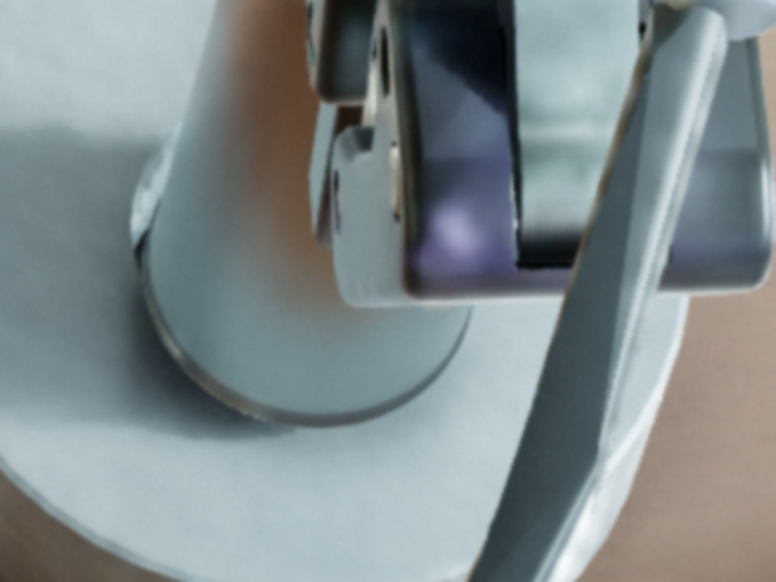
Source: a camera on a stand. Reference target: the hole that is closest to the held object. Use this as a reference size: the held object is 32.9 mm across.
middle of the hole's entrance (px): (299, 231)
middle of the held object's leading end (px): (308, 277)
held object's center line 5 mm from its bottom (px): (315, 255)
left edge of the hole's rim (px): (134, 197)
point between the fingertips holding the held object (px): (410, 29)
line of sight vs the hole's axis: 26°
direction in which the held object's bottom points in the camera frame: [-0.19, 0.42, 0.89]
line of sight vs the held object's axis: 27°
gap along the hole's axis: 4.3 mm
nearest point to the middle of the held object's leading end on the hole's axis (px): (303, 212)
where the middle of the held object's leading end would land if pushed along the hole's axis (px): (304, 295)
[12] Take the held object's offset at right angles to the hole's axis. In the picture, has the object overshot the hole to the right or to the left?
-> It has overshot to the right.
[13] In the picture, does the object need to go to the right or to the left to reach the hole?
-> It needs to go to the left.
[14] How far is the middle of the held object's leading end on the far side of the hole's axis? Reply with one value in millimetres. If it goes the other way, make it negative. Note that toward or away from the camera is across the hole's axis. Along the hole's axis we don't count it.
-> -6.9
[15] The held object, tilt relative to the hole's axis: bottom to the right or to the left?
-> left
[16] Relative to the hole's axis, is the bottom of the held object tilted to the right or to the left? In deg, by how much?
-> left, 3°
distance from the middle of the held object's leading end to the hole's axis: 7.1 mm
